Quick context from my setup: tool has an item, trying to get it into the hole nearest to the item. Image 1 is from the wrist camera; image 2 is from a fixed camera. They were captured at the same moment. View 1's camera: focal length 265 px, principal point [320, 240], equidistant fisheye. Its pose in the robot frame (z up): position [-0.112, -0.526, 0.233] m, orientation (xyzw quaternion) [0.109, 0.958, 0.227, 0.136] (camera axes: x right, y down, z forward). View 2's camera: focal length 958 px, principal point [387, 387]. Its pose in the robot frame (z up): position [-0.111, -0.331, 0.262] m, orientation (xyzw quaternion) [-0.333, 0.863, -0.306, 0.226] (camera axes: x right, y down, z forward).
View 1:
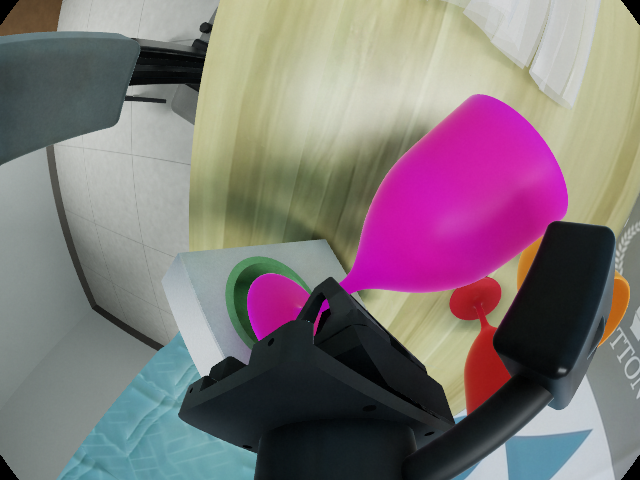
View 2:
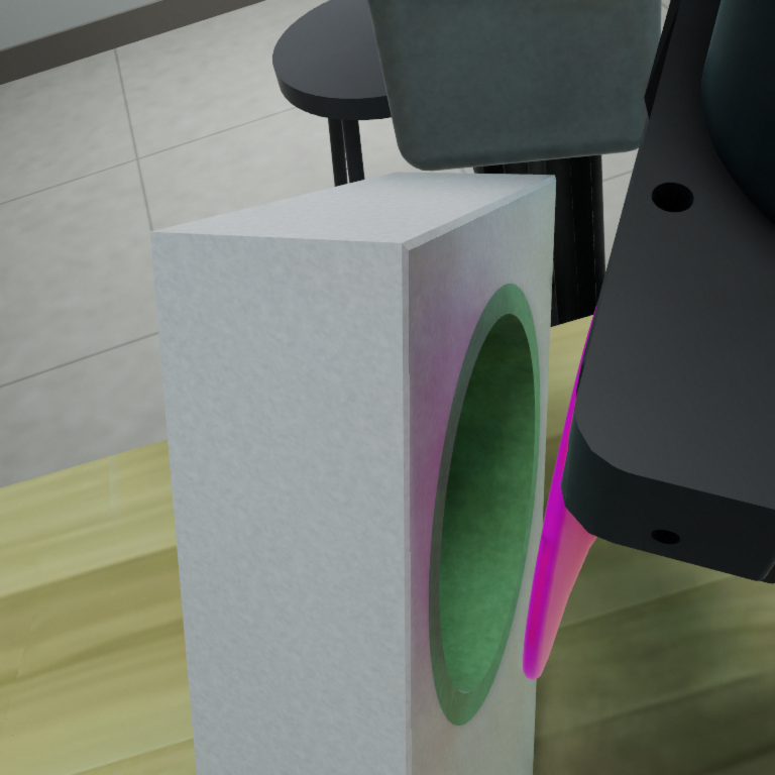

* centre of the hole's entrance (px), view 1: [280, 308]
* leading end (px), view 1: [292, 322]
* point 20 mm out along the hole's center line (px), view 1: [296, 297]
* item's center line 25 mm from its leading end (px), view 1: [320, 304]
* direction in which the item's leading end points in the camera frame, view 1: [-0.73, 0.58, 0.36]
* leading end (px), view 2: [568, 475]
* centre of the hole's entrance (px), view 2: [495, 500]
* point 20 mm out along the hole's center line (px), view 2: [589, 513]
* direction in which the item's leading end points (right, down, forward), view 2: [-0.94, -0.20, 0.27]
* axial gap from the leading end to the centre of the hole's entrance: 1.77 cm
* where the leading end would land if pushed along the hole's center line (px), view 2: [478, 464]
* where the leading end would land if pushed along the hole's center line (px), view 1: [277, 331]
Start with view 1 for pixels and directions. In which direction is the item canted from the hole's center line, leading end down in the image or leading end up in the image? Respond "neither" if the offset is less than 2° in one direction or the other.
neither
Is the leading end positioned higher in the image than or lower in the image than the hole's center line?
lower
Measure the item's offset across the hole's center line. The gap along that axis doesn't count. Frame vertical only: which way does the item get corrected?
Toward the top
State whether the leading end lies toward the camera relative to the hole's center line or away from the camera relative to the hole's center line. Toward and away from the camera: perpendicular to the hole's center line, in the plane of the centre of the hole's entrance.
toward
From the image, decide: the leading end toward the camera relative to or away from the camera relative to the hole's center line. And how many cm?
1.55 cm toward
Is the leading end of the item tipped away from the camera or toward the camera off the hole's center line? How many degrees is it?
7° toward
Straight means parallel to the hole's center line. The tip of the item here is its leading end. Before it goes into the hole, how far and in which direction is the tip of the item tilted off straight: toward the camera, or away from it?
7° toward the camera
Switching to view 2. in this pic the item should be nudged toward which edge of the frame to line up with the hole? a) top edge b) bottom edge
b
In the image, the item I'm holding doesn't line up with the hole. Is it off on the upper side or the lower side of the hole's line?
upper
